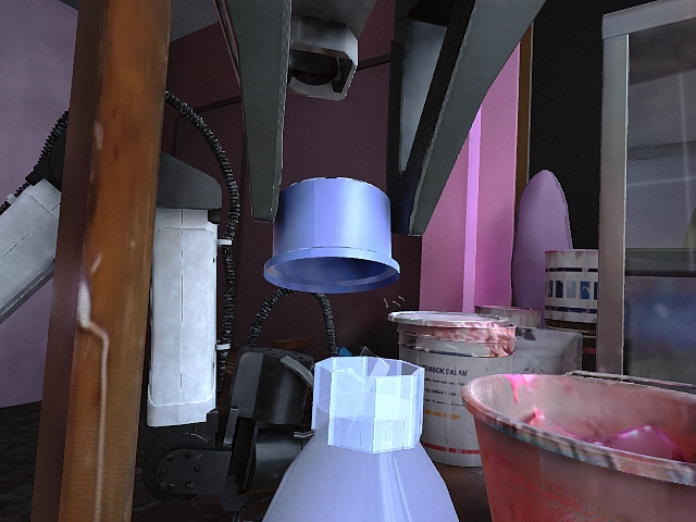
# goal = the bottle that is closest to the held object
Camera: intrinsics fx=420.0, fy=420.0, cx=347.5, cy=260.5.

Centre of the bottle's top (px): (370, 365)
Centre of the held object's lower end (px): (332, 277)
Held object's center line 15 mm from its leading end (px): (332, 221)
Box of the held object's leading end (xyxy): [263, 256, 399, 293]
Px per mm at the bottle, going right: 4.0
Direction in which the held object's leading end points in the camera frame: [0.01, 0.95, -0.30]
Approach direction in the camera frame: [-0.05, 1.00, -0.05]
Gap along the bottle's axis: 22 mm
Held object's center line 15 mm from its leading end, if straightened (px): (335, 217)
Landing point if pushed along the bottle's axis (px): (327, 366)
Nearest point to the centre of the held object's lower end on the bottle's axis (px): (374, 280)

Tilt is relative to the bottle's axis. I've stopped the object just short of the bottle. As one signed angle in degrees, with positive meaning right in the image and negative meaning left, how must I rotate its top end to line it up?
4°

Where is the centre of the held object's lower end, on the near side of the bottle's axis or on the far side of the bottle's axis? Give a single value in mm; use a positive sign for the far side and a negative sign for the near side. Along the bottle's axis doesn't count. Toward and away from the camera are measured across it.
-4

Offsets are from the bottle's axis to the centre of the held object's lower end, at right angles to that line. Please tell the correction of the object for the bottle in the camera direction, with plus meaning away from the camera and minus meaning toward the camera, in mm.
+4 mm

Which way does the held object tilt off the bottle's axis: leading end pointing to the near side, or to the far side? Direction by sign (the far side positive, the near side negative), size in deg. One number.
-15
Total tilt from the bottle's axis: 15 degrees
